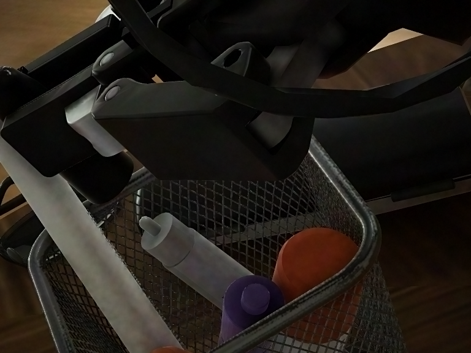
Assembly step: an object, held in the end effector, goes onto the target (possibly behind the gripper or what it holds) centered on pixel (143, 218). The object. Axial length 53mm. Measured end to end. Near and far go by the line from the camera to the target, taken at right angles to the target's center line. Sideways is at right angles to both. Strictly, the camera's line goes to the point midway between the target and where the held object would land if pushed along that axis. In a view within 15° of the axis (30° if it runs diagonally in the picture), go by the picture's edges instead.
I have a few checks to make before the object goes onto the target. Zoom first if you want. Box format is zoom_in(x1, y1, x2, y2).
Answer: zoom_in(40, 150, 200, 310)
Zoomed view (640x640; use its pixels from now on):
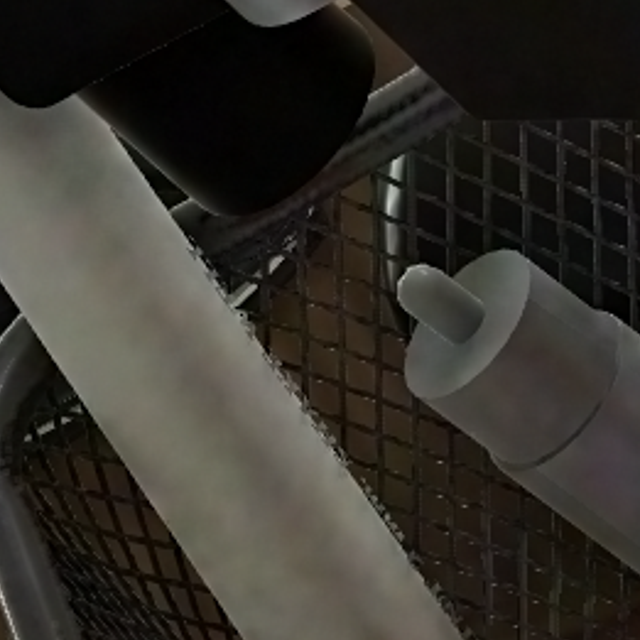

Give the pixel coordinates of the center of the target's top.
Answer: [413, 275]

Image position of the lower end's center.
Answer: [283, 117]

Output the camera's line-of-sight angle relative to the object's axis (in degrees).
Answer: 58°

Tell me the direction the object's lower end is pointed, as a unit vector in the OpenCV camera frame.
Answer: [0.60, 0.56, 0.58]

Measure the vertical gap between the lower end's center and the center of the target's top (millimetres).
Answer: 23.5 mm

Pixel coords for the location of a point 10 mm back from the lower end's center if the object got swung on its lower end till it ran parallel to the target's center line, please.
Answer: [225, 26]

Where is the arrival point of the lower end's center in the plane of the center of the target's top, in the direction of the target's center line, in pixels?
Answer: [414, 324]

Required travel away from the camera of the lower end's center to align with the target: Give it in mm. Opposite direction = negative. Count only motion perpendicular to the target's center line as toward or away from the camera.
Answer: 5.6

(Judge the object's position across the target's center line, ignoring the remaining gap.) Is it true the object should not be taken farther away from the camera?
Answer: No

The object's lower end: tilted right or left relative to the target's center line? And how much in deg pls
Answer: right, 14°

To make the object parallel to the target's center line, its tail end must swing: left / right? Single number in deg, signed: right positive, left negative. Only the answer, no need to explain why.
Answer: 14
